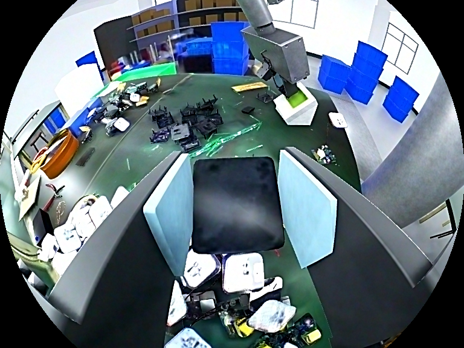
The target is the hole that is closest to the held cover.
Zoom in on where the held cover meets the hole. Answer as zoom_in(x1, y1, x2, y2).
zoom_in(240, 40, 340, 140)
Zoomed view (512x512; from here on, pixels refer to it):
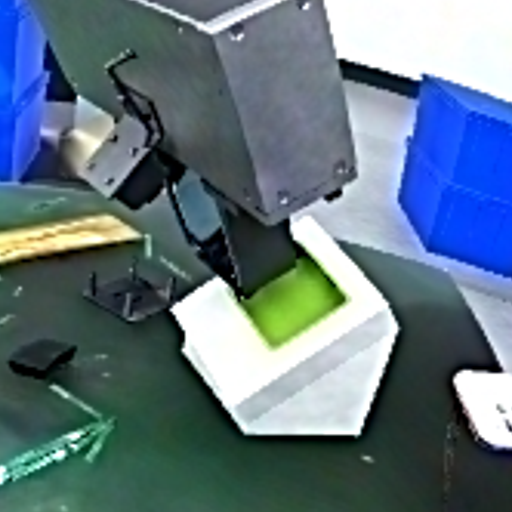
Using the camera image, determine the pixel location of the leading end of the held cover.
(247, 251)
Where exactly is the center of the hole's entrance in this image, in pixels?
(286, 293)
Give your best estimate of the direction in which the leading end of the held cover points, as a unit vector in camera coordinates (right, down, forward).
[0.69, 0.12, 0.72]
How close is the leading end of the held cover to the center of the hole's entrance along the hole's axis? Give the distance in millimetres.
10.7 mm
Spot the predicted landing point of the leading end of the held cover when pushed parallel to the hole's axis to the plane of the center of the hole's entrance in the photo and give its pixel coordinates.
(256, 264)
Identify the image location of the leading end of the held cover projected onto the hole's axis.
(277, 280)
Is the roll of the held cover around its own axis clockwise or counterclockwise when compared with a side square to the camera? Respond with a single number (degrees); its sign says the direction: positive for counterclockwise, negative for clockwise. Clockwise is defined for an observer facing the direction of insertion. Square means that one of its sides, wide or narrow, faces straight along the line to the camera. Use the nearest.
8
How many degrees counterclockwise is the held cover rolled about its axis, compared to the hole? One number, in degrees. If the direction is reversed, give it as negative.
9
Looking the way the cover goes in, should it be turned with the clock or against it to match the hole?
With it
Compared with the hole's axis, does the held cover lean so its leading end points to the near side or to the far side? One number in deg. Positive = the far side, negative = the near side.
4
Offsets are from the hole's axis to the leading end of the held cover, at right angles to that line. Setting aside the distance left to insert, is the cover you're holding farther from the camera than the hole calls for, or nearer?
Farther
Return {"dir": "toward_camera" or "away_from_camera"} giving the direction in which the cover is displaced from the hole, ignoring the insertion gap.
{"dir": "away_from_camera"}
